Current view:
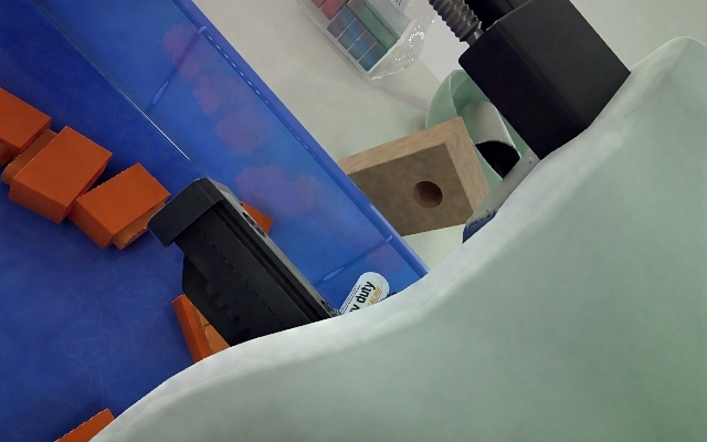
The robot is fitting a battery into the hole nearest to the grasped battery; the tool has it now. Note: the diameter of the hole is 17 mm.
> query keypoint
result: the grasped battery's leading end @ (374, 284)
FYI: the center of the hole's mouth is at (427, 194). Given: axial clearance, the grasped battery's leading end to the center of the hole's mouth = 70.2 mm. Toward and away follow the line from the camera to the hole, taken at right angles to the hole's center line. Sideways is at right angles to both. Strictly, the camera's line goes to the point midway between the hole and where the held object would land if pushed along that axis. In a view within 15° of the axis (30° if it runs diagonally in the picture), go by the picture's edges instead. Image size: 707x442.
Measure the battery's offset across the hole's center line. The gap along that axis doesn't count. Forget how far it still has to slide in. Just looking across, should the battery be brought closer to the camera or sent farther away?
closer

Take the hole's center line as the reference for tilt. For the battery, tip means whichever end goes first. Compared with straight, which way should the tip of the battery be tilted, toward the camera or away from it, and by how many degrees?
Toward the camera, 5°

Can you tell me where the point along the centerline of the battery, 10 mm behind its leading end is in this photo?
(366, 298)

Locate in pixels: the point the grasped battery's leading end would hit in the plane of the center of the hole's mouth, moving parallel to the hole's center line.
(420, 205)
